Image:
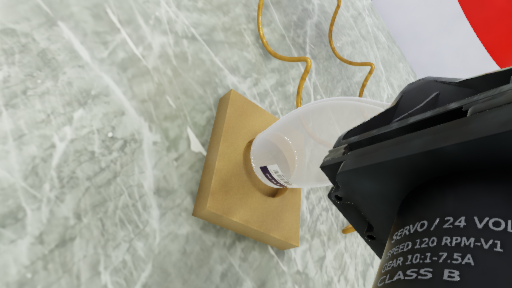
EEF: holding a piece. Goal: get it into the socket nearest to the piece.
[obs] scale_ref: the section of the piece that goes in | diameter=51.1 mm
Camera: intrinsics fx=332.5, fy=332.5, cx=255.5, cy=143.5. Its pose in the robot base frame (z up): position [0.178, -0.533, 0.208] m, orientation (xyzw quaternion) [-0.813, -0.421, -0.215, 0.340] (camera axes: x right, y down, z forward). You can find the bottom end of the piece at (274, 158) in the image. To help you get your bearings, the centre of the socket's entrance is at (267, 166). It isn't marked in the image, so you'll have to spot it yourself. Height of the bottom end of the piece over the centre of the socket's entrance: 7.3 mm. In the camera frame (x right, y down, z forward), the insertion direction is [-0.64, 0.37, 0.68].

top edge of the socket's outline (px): (253, 138)
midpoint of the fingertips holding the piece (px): (441, 91)
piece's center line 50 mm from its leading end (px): (317, 144)
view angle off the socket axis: 47.4°
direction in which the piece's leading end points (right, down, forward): [-0.56, 0.24, 0.80]
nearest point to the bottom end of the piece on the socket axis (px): (273, 163)
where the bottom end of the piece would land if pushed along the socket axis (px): (268, 161)
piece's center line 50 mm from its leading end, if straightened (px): (320, 135)
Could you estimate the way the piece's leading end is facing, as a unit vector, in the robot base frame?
[-0.06, 0.18, -0.98]
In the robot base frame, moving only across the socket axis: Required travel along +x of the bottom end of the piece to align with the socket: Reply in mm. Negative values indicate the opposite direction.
2.8
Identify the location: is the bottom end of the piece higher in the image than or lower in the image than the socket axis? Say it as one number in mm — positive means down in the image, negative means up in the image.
-3.5
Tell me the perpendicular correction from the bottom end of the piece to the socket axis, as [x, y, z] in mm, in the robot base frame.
[2.8, -4.2, 0.0]
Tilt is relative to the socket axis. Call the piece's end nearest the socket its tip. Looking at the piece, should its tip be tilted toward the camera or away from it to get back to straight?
toward
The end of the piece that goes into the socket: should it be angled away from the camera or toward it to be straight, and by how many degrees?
Toward the camera, 9.8°
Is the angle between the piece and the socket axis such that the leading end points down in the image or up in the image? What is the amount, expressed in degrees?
up, 5.4°
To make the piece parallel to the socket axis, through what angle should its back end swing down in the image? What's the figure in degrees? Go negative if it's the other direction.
-5.4
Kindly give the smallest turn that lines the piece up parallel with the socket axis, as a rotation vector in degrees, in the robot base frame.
[-11, -4, 0]
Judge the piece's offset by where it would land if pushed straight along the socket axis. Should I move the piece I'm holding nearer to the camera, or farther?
I should move it nearer.
